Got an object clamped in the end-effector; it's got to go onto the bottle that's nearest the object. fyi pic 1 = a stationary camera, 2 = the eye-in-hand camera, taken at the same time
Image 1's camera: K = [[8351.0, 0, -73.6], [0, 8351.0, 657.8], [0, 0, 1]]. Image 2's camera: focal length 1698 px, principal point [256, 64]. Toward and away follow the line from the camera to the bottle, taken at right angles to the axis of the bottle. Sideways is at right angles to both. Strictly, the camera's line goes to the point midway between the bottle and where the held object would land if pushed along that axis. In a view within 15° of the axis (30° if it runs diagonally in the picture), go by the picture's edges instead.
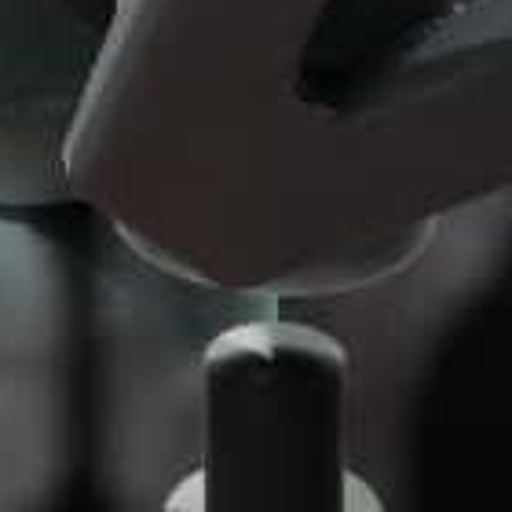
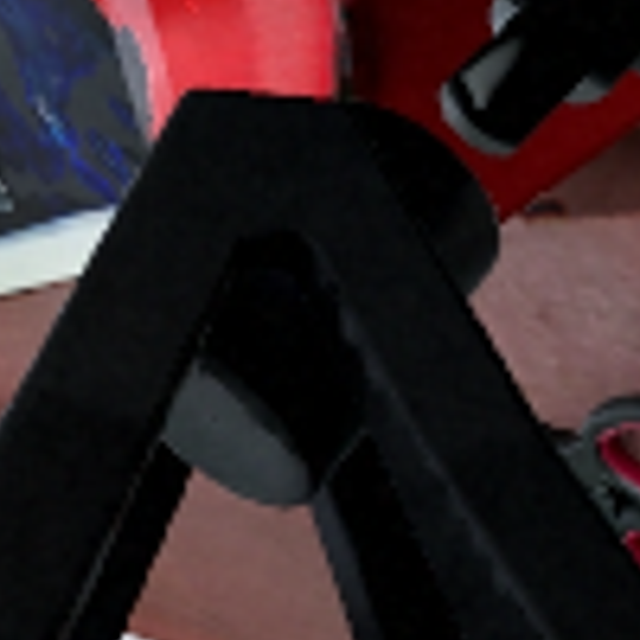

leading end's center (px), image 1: [270, 210]
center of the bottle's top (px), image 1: [274, 361]
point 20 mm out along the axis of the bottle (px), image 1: [275, 93]
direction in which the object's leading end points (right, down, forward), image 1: [-0.04, 0.82, 0.57]
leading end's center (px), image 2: [401, 191]
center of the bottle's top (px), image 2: [479, 116]
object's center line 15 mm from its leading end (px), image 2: [303, 305]
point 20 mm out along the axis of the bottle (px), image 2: [345, 251]
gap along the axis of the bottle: 12 mm
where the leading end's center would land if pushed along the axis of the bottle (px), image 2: [476, 116]
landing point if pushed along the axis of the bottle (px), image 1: [270, 364]
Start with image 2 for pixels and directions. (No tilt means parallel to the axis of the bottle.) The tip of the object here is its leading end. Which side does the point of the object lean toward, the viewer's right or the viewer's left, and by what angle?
The viewer's left, 3°
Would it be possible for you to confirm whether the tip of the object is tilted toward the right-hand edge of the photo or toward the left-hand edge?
It is tilted toward the left-hand edge.
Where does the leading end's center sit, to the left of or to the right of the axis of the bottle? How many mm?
0 mm
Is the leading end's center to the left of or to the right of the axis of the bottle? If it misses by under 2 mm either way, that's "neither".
neither
